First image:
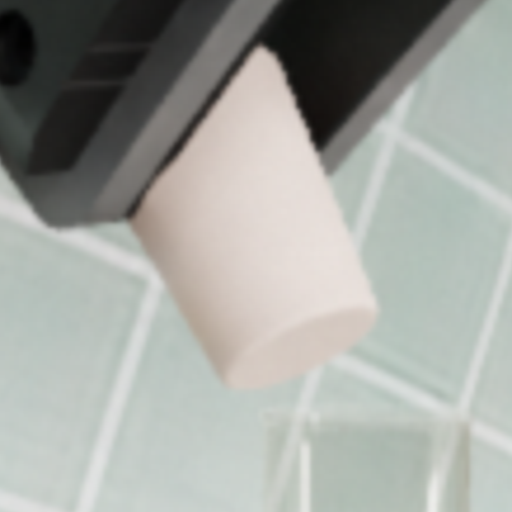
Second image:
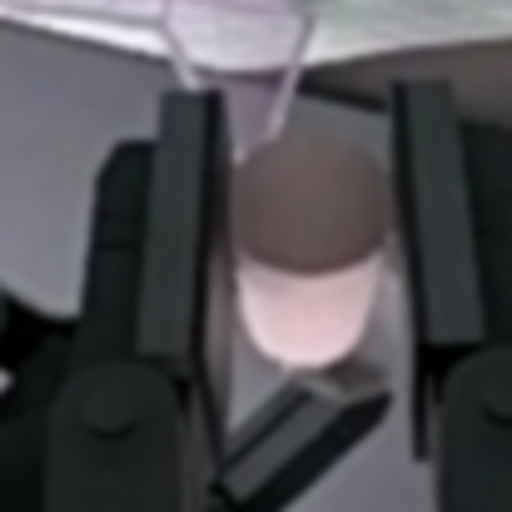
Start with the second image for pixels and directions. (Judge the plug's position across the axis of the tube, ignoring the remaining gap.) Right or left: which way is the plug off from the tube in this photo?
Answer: It's off to the left.

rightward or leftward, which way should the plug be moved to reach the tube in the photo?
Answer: rightward

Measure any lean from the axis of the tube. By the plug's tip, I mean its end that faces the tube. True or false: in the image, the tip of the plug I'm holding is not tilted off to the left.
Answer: True

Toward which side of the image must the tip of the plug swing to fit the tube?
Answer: Left

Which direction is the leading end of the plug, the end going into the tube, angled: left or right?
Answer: right

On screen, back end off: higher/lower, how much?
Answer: Higher, 31°

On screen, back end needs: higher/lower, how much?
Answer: Lower, 31°

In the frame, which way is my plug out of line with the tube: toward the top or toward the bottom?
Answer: top
